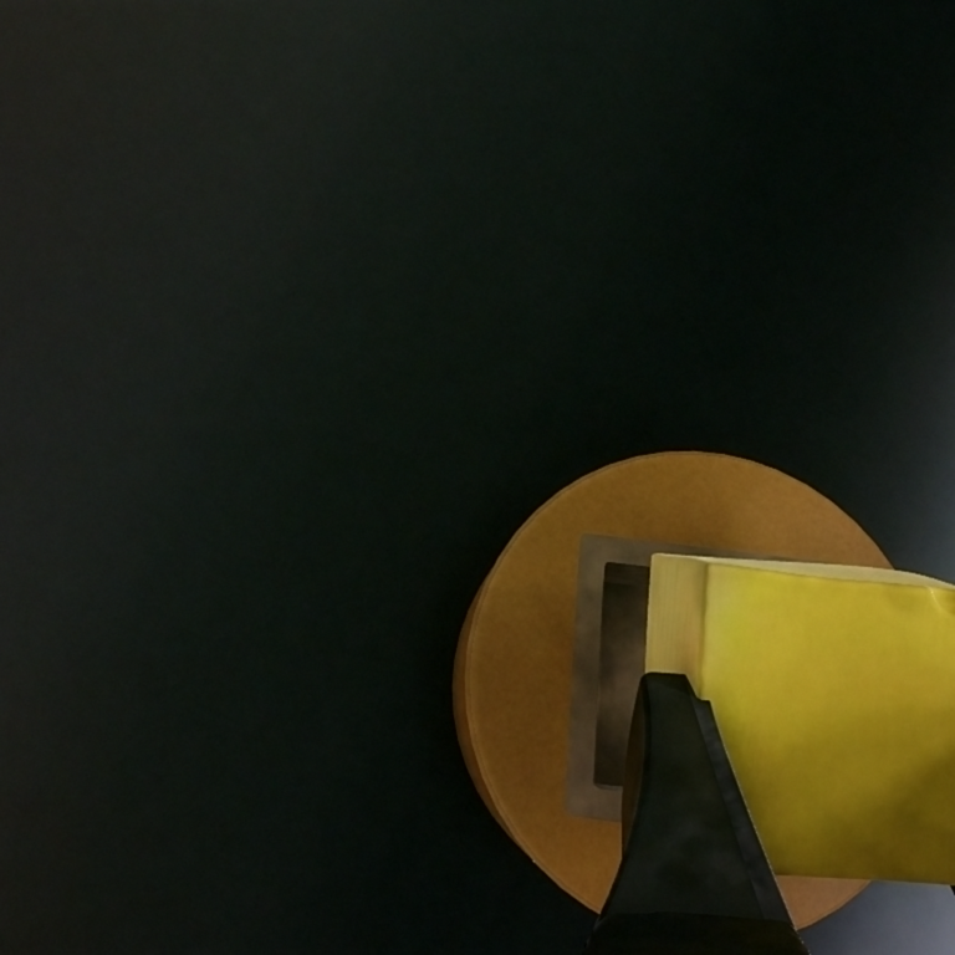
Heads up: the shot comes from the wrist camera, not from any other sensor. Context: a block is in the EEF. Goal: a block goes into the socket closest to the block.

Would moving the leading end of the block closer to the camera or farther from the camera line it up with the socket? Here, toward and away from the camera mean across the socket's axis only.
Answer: closer
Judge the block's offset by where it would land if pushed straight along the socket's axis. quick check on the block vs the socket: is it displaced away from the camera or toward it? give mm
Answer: away from the camera, 2.3 mm
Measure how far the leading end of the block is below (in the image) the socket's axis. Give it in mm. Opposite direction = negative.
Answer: -0.1
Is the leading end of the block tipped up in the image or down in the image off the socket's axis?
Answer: up
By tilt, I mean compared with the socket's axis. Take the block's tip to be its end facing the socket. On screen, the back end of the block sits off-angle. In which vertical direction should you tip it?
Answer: Up
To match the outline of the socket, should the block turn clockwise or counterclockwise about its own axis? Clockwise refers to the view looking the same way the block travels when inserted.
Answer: clockwise
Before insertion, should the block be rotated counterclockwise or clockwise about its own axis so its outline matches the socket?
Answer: clockwise
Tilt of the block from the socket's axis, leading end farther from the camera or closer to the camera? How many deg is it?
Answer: 7 degrees farther
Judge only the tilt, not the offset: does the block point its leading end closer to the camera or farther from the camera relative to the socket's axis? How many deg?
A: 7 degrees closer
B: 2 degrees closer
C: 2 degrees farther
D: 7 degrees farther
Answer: D
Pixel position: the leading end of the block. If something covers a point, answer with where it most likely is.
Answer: (757, 674)
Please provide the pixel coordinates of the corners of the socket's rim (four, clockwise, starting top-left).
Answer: (603, 562), (810, 581), (813, 807), (593, 790)
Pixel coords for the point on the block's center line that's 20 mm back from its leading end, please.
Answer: (802, 703)
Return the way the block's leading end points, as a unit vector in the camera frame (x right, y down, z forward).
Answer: [0.01, 0.03, 1.00]
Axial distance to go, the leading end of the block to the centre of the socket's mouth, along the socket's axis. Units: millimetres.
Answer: 17.5 mm
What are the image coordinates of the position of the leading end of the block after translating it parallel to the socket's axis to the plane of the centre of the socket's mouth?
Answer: (718, 679)
